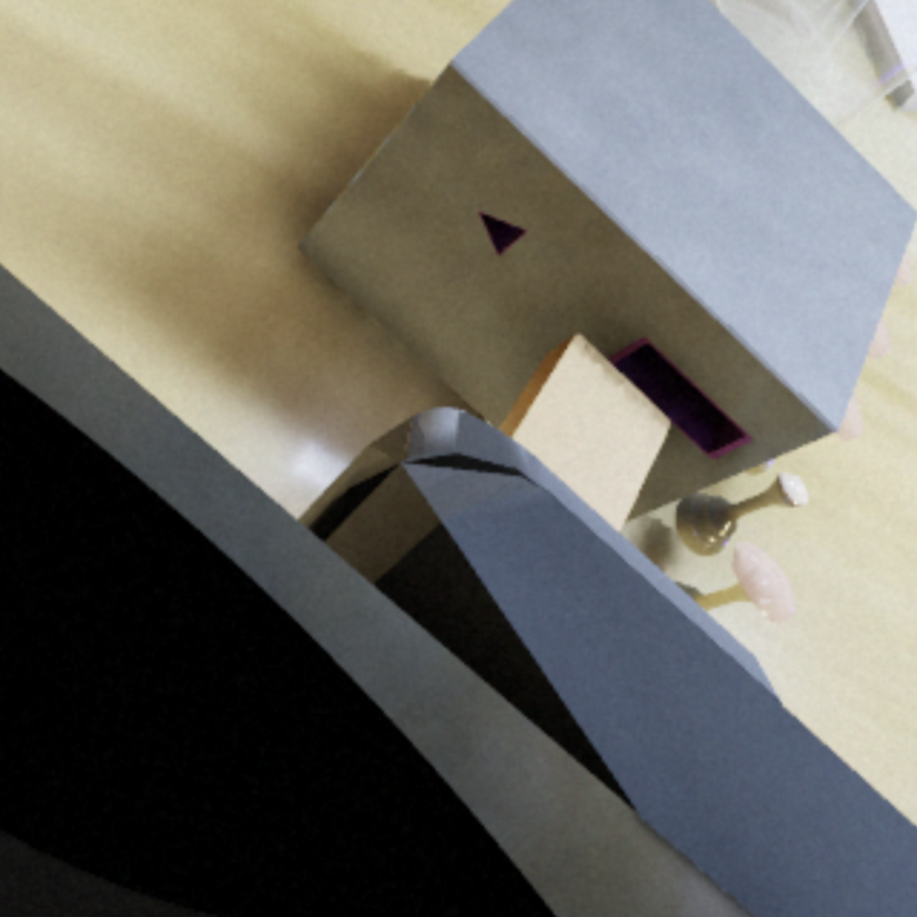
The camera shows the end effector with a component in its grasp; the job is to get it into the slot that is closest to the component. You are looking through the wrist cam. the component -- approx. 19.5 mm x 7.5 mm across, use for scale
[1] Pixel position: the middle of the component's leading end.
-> (610, 386)

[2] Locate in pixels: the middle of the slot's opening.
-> (679, 399)

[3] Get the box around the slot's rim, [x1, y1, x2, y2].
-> [612, 342, 747, 453]

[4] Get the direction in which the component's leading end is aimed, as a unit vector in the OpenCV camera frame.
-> [0.42, -0.59, 0.69]

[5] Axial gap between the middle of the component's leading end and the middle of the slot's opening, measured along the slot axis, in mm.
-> 6 mm

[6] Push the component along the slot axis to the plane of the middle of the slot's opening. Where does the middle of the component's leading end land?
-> (626, 359)

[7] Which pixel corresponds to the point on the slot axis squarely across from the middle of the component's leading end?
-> (664, 427)

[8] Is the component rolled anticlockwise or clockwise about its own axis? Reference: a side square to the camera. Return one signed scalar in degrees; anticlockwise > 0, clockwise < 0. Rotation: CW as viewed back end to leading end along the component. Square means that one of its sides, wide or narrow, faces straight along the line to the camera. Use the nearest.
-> -21

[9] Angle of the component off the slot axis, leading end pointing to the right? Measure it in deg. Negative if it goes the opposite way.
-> -1

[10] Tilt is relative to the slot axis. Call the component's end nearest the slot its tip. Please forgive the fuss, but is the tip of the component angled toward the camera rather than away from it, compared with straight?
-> No

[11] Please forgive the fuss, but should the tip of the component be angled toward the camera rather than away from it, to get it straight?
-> Yes

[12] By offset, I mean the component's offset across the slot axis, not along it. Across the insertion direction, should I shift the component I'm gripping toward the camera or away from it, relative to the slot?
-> I should shift it away from the camera.

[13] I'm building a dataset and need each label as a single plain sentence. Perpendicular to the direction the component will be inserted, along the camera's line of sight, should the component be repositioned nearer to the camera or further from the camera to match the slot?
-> It should be repositioned further from the camera.

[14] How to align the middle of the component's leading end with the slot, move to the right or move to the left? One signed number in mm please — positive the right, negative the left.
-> 10

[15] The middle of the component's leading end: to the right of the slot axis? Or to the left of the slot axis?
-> Left

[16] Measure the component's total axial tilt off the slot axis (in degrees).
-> 4°
